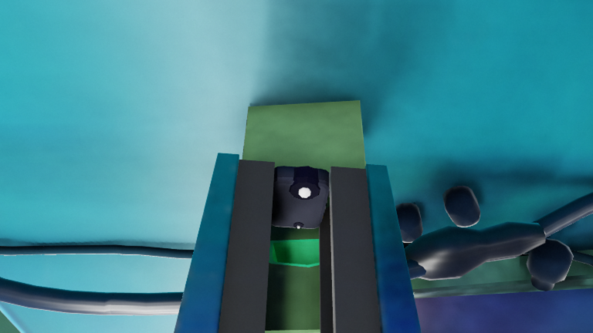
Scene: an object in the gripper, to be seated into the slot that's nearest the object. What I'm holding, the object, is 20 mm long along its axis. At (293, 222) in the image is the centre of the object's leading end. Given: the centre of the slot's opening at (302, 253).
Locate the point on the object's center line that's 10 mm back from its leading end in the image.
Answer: (298, 198)
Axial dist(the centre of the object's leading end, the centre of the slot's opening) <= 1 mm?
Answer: No
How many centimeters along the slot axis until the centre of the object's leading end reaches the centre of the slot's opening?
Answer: 0.5 cm
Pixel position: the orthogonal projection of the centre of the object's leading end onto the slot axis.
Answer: (301, 240)
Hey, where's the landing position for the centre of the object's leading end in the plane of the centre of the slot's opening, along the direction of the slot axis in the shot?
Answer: (296, 235)
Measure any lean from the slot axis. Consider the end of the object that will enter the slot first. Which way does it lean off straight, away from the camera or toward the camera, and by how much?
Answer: Away from the camera, 3°
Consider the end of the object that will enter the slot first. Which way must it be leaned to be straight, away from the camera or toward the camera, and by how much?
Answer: Toward the camera, 3°
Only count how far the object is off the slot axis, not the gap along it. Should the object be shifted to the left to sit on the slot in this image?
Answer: No
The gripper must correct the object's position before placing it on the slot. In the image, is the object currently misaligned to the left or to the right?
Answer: To the left
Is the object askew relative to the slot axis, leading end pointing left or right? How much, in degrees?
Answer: 11° left
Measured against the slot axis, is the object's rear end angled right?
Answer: Yes
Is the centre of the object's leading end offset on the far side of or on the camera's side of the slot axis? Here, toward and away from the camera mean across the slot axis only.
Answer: Far side
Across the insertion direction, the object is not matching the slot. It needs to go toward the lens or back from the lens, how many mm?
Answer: Toward the lens, 5 mm.
